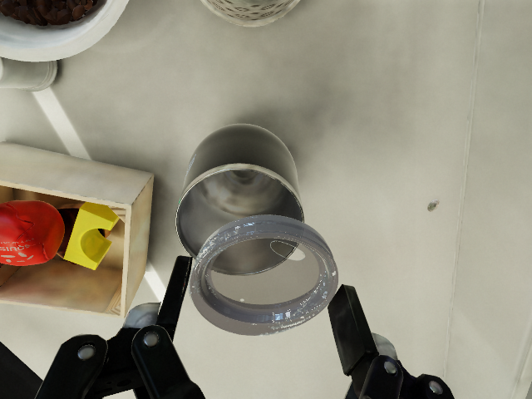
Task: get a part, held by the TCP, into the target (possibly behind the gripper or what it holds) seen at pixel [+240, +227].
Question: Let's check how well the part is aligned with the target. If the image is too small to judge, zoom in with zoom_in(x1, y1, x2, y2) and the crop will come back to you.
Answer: zoom_in(110, 129, 380, 399)
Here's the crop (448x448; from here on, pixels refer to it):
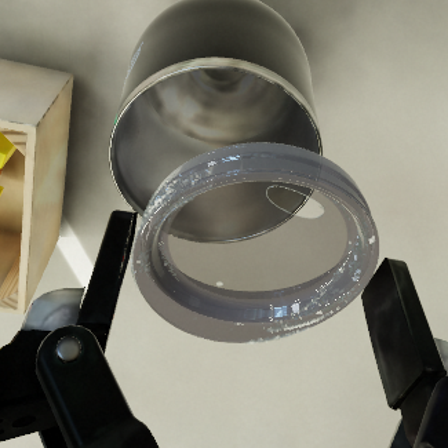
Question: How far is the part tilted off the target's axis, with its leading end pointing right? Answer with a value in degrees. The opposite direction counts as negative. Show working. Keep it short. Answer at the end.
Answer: Leading end at (256, 226)
10 mm back along its center line: (257, 250)
If it were straight, that would be at (257, 248)
The difference has a component of 0.2 px left
At about 3.13 px/mm, that's 0.2 / 3.13 = 0.1 mm
Its rear end leans asin(0.1 / 10) = 1° that way, so its leading end points right
=> 1
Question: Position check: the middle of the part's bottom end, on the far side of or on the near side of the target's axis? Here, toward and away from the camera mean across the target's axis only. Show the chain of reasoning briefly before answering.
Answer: Leading end at (256, 226), target at (217, 164)
Gap along the axis ≈ 24.5 mm
Pushed straight in, it lands at (253, 183)
Its miss has a component of 19.7 px to the far side
Scale that way ≈ 2.18 px/mm
Offset = 19.7 / 2.18 = 9.0 mm
=> far side
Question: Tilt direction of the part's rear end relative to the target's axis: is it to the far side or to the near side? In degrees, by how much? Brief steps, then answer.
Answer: Leading end at (256, 226)
10 mm back along its center line: (257, 250)
If it were straight, that would be at (257, 248)
The difference has a component of 2.5 px to the far side
At about 2.33 px/mm, that's 2.5 / 2.33 = 1.1 mm
Its rear end leans asin(1.1 / 10) = 6° that way, so its leading end points to the near side
=> far side, 6°
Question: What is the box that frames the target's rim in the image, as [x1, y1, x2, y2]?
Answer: [114, 69, 319, 239]
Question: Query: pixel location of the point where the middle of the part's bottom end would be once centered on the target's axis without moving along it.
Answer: (215, 206)
